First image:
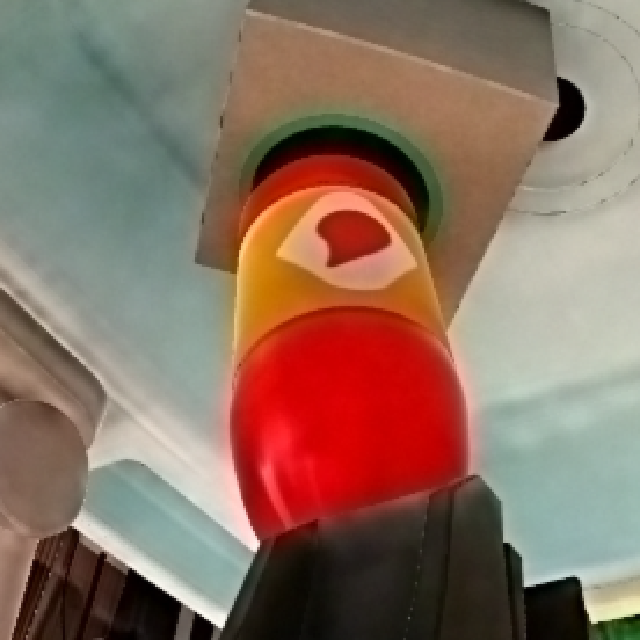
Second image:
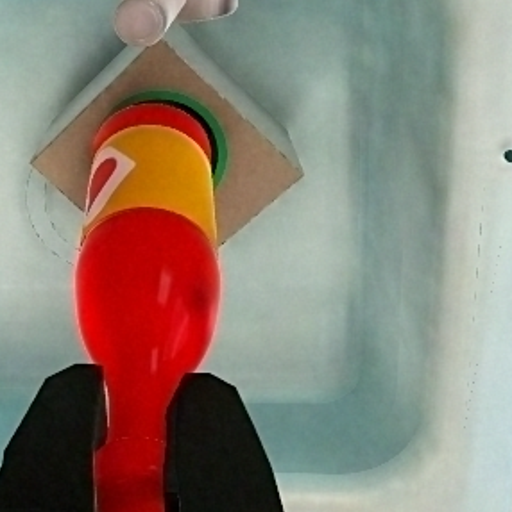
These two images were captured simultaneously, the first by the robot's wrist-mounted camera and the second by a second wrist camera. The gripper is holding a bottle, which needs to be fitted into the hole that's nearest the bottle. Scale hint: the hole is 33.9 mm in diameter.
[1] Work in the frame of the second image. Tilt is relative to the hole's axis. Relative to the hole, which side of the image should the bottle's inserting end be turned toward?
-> Right
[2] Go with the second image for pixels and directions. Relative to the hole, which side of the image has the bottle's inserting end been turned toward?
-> Left
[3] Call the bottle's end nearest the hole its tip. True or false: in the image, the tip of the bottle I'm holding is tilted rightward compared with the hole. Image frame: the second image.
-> False
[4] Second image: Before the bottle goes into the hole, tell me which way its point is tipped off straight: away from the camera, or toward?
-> Toward
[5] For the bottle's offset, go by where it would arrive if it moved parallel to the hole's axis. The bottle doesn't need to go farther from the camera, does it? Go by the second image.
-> Yes, it does.
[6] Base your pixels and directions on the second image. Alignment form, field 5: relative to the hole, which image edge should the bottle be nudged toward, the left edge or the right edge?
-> Right edge
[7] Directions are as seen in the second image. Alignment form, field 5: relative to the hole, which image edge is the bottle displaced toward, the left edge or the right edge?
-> Left edge
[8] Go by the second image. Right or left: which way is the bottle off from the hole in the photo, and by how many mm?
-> Left, 2.4 mm
